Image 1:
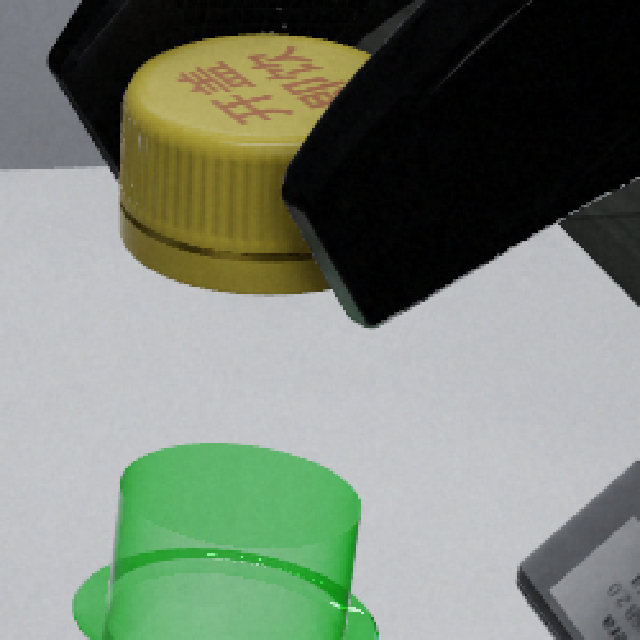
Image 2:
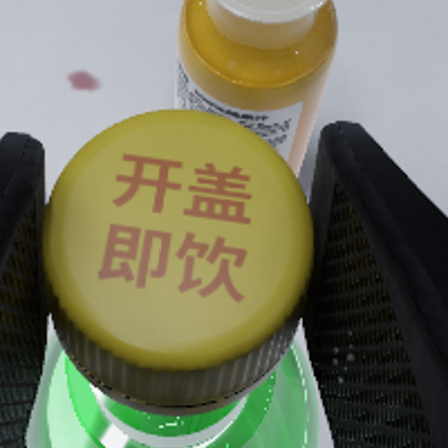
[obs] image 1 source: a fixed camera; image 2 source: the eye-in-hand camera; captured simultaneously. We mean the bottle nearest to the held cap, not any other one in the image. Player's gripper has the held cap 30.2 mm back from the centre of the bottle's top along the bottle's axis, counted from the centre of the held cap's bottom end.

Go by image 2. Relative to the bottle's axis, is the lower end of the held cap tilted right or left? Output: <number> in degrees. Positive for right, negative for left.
-1

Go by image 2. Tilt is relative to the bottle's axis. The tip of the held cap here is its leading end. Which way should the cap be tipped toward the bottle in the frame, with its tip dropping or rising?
rising

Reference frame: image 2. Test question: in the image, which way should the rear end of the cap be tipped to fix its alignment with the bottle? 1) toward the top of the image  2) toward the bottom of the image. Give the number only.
2

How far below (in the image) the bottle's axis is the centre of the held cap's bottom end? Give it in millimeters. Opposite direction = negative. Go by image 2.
0
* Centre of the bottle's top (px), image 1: (241, 494)
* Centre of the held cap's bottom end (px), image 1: (265, 232)
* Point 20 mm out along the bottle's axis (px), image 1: (261, 323)
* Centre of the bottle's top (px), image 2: (169, 337)
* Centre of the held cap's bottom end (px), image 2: (175, 281)
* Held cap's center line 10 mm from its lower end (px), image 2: (177, 248)
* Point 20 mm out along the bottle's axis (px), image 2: (170, 304)
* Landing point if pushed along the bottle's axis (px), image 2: (174, 334)
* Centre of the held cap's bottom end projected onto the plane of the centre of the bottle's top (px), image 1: (234, 492)
